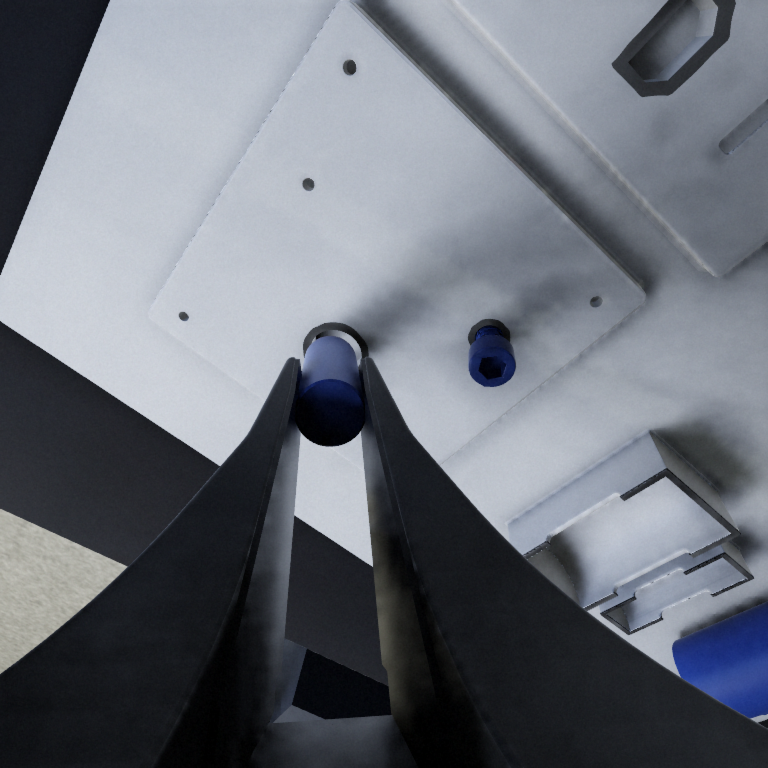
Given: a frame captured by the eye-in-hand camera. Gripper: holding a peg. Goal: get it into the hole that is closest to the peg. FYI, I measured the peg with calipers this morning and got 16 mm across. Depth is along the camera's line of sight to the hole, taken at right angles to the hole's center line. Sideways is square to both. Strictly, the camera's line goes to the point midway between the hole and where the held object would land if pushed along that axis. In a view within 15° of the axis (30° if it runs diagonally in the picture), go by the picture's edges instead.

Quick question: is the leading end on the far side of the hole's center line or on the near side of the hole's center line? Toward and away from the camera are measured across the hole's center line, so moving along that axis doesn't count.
near side

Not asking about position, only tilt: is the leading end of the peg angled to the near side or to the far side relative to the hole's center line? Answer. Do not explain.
far side

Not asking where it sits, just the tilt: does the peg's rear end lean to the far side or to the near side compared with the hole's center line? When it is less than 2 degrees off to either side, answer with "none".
near side

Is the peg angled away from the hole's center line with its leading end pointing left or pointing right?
left

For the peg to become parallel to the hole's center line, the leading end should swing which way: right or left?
right
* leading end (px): (330, 360)
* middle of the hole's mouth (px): (335, 353)
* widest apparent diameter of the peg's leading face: 52 px
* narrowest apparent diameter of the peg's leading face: 50 px
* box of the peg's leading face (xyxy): [304, 335, 356, 385]
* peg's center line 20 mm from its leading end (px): (330, 378)
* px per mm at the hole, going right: 3.1
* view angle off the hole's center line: 31 degrees
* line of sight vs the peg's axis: 14 degrees
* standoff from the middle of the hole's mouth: 7.6 mm
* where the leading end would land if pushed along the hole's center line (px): (335, 349)
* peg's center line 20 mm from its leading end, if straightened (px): (315, 395)
